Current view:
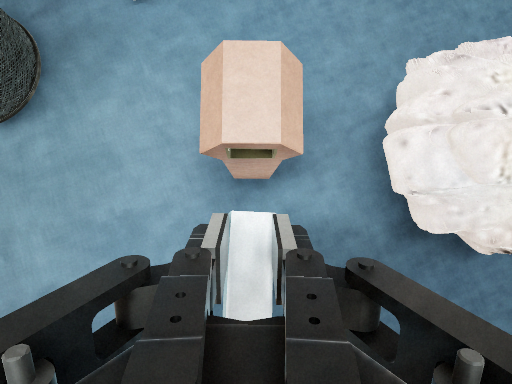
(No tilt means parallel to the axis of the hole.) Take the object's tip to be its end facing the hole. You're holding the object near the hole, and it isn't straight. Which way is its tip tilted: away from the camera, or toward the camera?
away

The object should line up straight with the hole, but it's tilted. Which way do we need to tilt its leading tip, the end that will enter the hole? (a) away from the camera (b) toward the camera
b

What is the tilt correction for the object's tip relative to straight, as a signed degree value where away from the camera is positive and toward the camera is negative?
-12°
